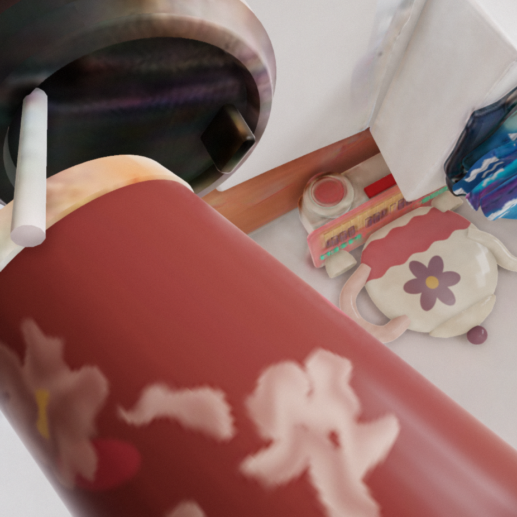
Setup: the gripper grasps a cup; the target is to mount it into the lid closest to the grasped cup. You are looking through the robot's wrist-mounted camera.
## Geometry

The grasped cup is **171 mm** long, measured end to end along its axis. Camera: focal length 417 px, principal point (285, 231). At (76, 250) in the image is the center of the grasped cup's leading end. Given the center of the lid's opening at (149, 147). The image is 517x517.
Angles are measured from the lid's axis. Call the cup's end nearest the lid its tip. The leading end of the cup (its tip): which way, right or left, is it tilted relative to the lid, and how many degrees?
Left, 19°
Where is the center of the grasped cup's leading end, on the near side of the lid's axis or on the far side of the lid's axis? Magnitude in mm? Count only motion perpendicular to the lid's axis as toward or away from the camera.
7.8 mm to the far side
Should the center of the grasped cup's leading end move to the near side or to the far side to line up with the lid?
near side
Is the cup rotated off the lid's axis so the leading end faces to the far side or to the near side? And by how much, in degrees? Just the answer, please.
1° to the near side
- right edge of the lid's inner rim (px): (259, 112)
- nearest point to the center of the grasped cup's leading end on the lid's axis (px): (174, 197)
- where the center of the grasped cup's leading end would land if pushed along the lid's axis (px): (55, 196)
